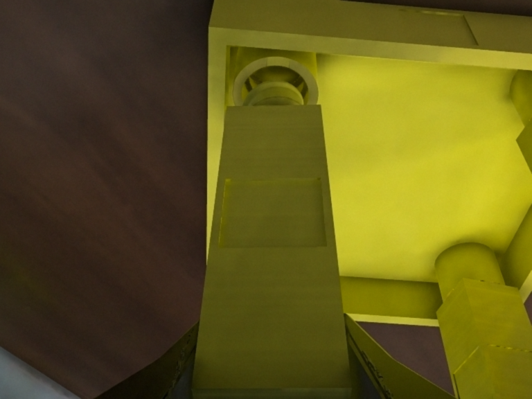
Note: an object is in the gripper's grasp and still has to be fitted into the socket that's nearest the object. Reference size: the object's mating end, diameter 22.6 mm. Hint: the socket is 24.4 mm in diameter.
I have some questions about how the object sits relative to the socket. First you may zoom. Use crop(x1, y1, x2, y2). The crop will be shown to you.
crop(100, 10, 420, 330)
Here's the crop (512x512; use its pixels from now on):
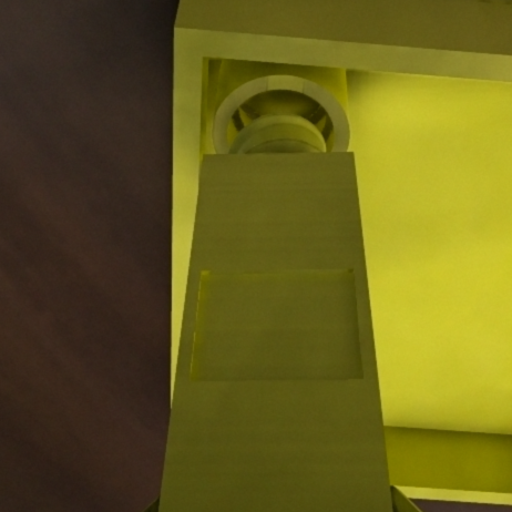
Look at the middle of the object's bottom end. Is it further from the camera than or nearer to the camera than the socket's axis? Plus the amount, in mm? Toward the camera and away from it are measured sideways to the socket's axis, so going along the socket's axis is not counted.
0.4 mm further
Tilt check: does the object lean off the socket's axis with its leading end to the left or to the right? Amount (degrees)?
1 degree left
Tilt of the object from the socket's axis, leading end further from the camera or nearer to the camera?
Further
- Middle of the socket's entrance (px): [280, 136]
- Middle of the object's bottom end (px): [280, 150]
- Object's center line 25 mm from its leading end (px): [280, 213]
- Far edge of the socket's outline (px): [279, 181]
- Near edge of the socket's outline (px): [282, 88]
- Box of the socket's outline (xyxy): [227, 89, 334, 180]
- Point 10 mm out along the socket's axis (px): [280, 161]
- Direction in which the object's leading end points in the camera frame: [0.01, -0.65, 0.76]
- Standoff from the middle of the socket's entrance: 4.7 mm
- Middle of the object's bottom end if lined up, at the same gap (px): [280, 148]
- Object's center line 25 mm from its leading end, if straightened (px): [278, 217]
